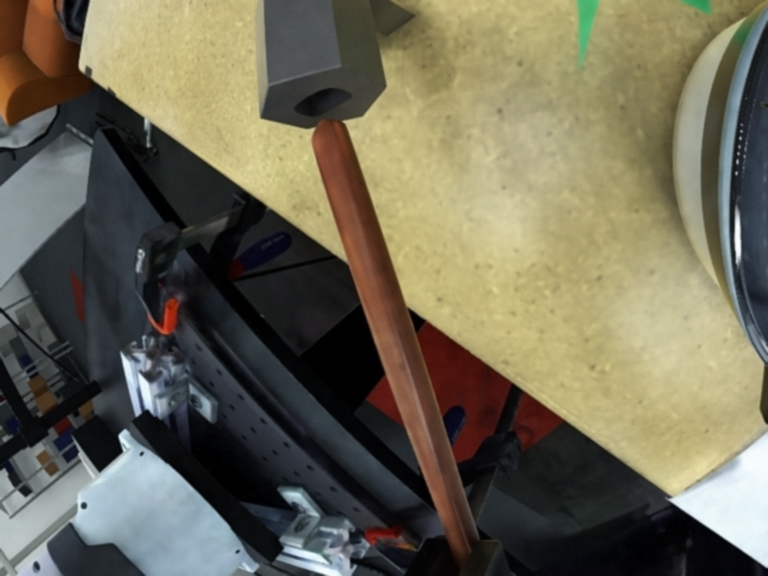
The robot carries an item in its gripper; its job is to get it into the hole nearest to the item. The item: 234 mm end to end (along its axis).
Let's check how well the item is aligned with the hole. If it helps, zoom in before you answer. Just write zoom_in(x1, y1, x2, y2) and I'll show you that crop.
zoom_in(220, 50, 410, 240)
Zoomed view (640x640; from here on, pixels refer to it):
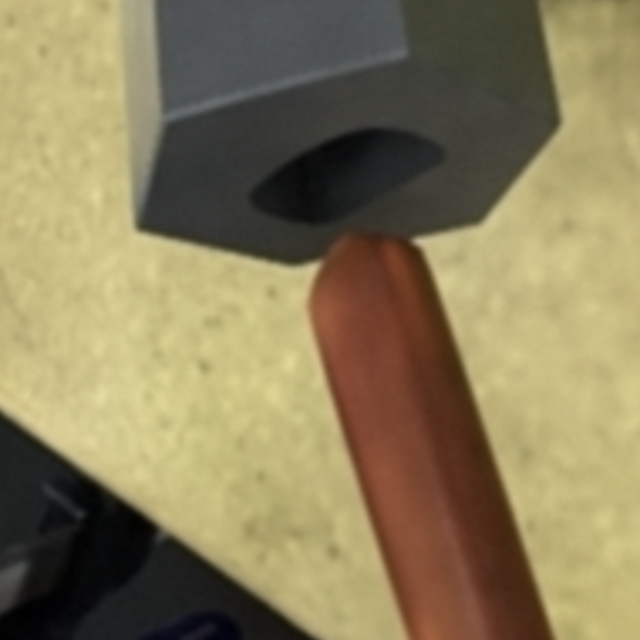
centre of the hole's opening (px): [341, 176]
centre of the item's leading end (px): [349, 238]
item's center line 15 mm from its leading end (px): [400, 395]
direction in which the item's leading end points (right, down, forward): [-0.31, -0.95, 0.02]
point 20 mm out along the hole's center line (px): [370, 394]
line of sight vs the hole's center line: 62°
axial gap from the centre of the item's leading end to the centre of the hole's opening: 5.9 mm
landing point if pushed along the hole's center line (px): [341, 177]
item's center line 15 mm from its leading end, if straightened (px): [373, 405]
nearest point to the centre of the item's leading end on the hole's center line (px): [349, 238]
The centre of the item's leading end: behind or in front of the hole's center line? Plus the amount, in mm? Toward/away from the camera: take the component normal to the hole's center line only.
0.1 mm behind
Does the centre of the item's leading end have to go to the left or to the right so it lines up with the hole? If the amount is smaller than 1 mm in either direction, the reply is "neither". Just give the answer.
neither
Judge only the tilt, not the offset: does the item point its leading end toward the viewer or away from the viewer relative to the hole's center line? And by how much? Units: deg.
3° away
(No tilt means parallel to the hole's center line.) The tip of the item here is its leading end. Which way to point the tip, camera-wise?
Toward the camera.
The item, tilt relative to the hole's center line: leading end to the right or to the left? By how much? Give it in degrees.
9° left
